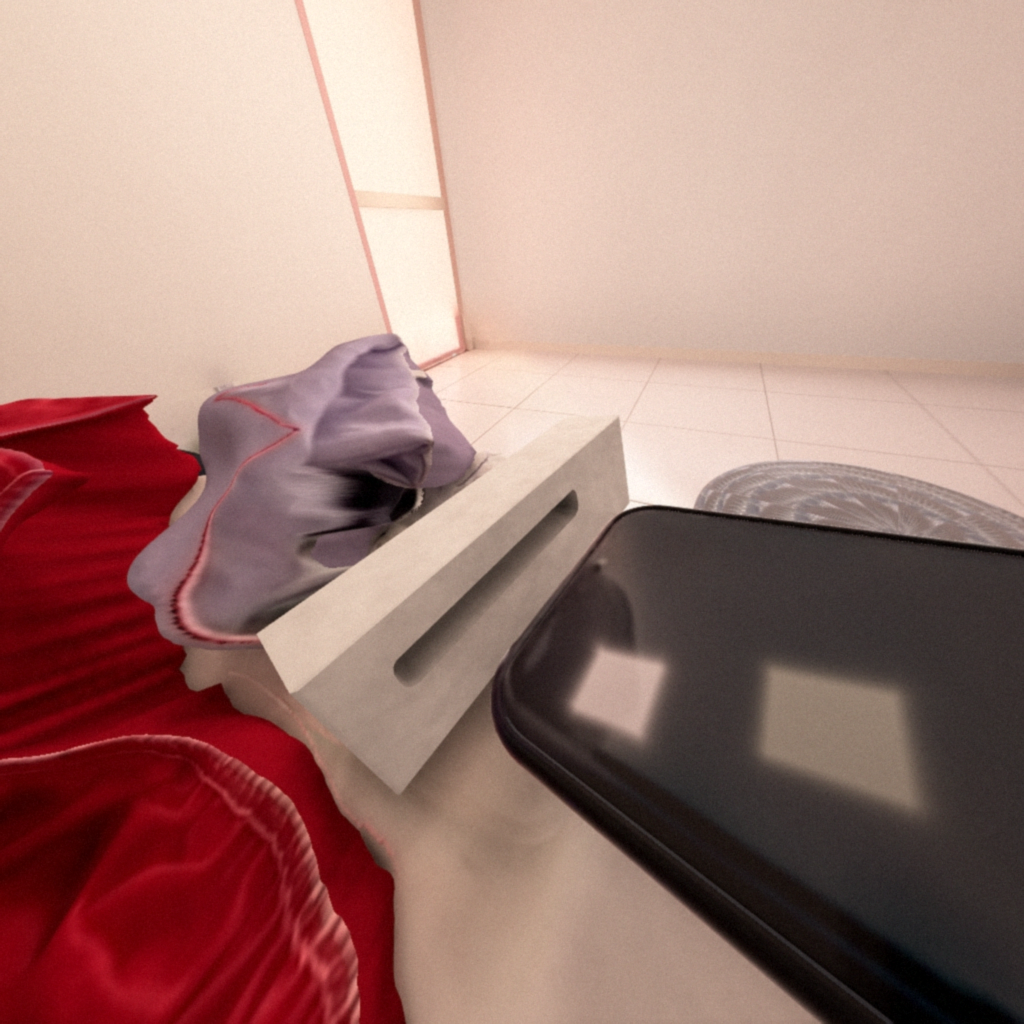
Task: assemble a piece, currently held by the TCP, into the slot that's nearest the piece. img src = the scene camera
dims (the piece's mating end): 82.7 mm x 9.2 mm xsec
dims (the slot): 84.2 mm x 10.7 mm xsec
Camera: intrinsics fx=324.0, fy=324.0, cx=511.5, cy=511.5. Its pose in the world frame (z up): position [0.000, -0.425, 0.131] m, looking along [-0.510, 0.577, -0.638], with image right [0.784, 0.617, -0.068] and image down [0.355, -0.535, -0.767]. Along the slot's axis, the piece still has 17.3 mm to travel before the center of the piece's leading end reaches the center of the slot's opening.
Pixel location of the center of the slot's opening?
[509, 568]

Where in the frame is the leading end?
[564, 585]

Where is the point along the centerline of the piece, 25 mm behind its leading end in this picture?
[654, 615]

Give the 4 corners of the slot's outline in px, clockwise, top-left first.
[388, 667], [575, 487], [580, 510], [408, 694]

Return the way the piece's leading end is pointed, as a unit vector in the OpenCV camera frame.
[-0.74, -0.14, 0.65]

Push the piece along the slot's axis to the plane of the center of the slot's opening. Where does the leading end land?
[519, 570]

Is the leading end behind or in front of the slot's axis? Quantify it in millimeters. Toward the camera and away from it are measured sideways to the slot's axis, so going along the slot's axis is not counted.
4.9 mm behind

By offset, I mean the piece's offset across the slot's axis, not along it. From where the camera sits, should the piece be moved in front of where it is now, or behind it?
in front

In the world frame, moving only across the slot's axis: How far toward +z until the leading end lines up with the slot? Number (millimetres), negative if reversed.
3.5

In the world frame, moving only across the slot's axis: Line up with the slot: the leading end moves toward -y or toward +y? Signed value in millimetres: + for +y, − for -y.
-3.4

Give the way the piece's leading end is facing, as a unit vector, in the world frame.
[-0.97, -0.01, -0.26]

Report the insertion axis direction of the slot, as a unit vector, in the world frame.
[-0.96, 0.00, -0.27]

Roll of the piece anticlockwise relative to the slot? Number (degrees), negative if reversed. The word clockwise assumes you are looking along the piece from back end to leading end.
1

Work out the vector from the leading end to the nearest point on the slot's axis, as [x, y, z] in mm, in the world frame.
[-1.0, -3.4, 3.5]
